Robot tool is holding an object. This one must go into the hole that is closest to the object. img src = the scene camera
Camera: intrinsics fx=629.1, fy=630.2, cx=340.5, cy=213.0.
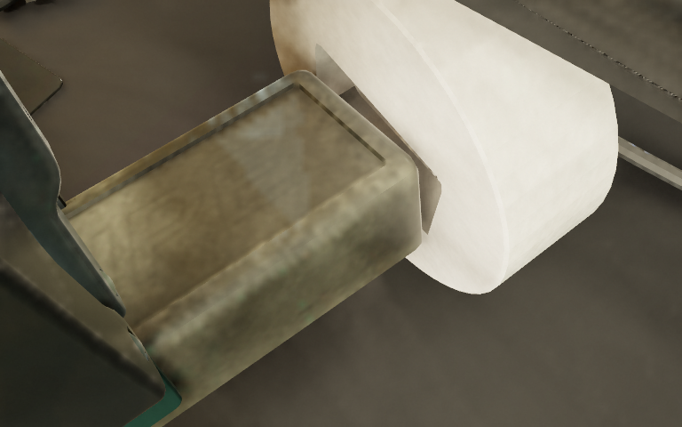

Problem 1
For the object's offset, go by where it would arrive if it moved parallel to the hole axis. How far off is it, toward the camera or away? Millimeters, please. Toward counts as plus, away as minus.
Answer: -1.9 mm
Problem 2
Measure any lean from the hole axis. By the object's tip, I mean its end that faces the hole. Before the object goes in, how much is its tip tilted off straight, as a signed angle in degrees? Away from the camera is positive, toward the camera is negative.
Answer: +2°
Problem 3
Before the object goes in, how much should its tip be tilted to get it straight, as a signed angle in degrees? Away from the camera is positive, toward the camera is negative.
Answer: -2°
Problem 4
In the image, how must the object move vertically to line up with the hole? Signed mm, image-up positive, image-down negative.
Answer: +1.0 mm
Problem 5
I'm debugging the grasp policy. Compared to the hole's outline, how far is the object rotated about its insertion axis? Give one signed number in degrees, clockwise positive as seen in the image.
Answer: -16°
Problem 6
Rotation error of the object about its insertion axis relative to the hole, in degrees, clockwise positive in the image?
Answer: -16
